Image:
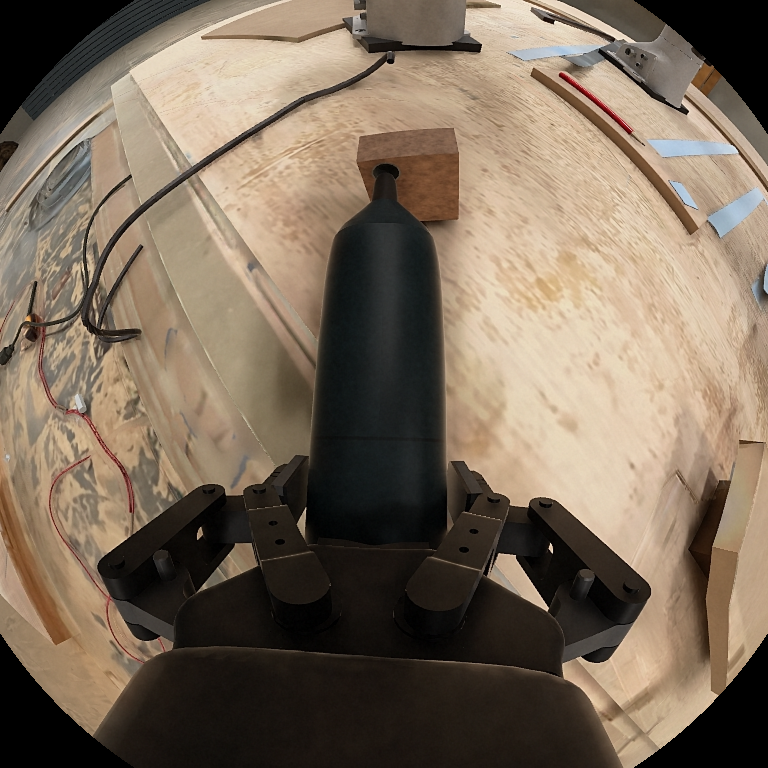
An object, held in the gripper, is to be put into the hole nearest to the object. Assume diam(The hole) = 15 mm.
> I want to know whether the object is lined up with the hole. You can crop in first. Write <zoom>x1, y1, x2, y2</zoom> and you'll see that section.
<zoom>310, 130, 420, 240</zoom>
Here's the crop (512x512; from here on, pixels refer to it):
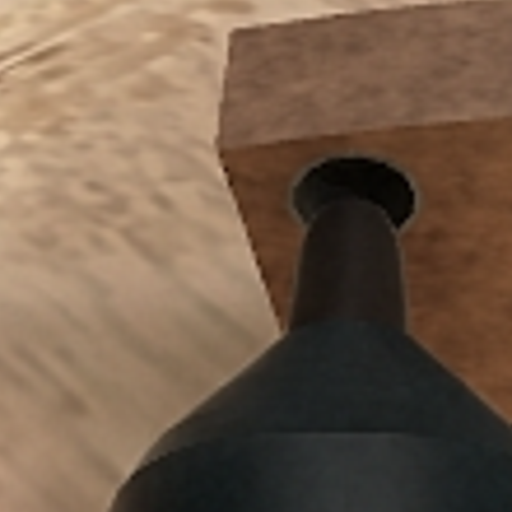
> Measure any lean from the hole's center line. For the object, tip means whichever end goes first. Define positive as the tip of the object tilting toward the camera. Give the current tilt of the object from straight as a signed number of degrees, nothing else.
-4
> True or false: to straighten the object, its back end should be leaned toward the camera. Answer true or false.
false
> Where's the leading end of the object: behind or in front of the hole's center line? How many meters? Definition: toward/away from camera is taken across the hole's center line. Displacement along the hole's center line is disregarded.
behind, 0.0017 m
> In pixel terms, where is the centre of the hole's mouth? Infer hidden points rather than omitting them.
[354, 200]
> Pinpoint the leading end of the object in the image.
[351, 227]
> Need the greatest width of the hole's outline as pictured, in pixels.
121 px
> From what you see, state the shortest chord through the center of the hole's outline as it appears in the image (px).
83 px
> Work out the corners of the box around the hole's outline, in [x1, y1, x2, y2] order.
[294, 157, 414, 241]
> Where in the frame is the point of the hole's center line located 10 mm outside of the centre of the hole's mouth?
[352, 252]
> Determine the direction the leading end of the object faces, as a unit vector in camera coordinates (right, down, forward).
[0.02, -0.97, 0.24]
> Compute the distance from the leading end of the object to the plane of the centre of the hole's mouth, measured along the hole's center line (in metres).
0.0034 m
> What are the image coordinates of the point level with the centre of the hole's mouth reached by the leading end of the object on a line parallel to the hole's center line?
[351, 209]
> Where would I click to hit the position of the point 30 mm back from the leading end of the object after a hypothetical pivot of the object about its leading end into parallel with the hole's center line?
[345, 401]
